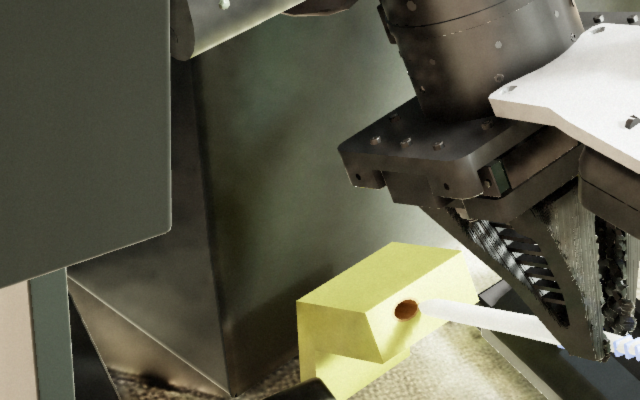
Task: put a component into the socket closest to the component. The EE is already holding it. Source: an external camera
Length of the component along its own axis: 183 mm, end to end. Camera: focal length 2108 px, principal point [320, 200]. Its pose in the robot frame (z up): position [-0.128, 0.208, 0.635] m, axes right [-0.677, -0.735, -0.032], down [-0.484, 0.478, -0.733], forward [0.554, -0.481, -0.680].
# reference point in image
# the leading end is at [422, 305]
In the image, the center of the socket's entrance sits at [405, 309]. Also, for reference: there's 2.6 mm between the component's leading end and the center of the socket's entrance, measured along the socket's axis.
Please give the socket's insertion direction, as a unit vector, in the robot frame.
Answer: [0.87, 0.00, -0.49]
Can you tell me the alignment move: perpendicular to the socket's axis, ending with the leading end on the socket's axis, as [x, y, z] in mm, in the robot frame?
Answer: [0.6, 5.8, 1.0]
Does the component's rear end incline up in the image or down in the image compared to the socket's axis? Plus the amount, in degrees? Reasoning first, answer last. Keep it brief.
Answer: Leading end at [422, 305]
50 mm back along its center line: [510, 322]
If it were straight, that would be at [509, 319]
The difference has a component of 2.7 px down in the image
At about 2.84 px/mm, that's 2.7 / 2.84 = 1.0 mm
Its rear end leans asin(1.0 / 50) = 1° that way, so its leading end points up in the image
=> 1° down
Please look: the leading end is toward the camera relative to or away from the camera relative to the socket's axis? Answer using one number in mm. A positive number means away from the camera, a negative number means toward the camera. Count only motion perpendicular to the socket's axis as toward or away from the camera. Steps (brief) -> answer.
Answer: Leading end at [422, 305], socket at [405, 309]
Gap along the axis ≈ 2.6 mm
Pushed straight in, it lands at [418, 304]
Its miss has a component of 11.2 px away from the camera
Scale that way ≈ 2.12 px/mm
Offset = 11.2 / 2.12 = 5.3 mm
=> 5.3
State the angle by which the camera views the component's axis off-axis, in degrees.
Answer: 39
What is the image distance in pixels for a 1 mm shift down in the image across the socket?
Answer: 2.7
